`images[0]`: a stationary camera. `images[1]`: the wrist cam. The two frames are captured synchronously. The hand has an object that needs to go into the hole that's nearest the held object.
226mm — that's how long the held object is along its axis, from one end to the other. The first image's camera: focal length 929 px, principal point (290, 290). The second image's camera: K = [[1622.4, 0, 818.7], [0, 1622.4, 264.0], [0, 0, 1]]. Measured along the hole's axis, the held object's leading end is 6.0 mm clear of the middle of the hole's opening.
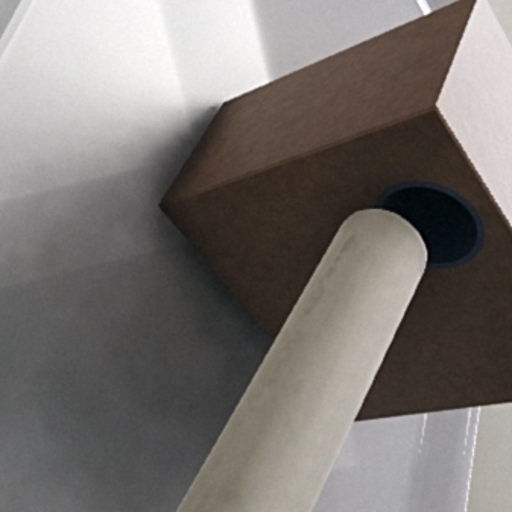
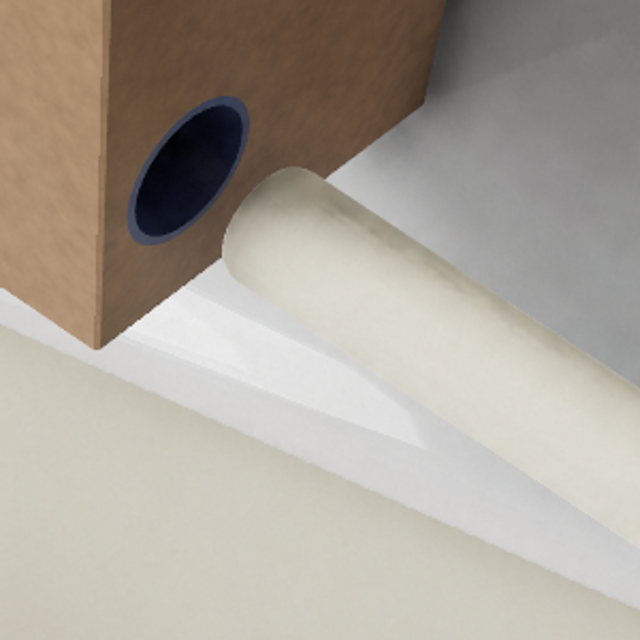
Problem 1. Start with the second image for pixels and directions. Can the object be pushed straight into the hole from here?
No. Tilt the object's tail end 5 deg towards the camera, pivoting on its leading end. Move the object 5 mm towards the camera. Then slide it straight in.

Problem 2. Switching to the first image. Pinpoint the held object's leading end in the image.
(387, 238)

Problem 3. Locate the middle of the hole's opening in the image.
(427, 226)

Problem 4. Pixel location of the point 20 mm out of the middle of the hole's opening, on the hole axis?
(394, 319)

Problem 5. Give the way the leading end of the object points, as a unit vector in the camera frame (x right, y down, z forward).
[0.40, -0.68, 0.62]

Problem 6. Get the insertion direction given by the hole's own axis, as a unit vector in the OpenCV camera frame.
[0.33, -0.71, 0.62]

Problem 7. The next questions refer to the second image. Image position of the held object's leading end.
(253, 212)

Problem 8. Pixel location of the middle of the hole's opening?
(190, 171)

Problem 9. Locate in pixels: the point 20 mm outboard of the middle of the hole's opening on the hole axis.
(345, 273)

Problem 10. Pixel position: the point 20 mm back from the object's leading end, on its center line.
(408, 314)

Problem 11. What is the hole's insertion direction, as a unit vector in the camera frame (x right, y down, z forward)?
[-0.84, -0.53, 0.11]

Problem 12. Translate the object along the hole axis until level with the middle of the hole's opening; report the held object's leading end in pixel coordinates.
(209, 183)

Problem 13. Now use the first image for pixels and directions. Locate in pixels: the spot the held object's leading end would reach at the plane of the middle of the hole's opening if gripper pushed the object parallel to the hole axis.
(397, 212)

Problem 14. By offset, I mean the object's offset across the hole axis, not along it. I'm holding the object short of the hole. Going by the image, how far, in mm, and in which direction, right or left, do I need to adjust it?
5 mm, right

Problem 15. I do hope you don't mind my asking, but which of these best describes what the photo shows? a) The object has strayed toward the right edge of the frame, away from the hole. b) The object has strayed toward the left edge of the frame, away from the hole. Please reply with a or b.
b
